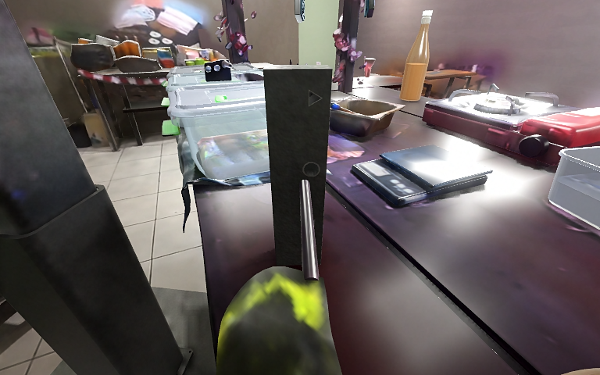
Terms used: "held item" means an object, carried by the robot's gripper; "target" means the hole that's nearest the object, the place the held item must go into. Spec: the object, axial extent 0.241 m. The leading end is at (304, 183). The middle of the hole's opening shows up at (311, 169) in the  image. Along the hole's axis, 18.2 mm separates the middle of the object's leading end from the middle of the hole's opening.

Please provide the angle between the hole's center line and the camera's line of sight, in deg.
27

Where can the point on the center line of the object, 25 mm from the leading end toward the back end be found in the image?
(306, 202)

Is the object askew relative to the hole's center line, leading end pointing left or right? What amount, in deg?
1 degree left

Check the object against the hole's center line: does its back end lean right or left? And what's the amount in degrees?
1 degree right

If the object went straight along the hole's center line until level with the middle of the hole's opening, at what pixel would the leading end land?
(303, 173)

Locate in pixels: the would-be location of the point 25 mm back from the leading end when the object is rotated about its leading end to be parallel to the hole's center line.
(306, 201)

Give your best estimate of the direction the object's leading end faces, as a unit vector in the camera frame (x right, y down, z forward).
[-0.05, -0.52, 0.85]
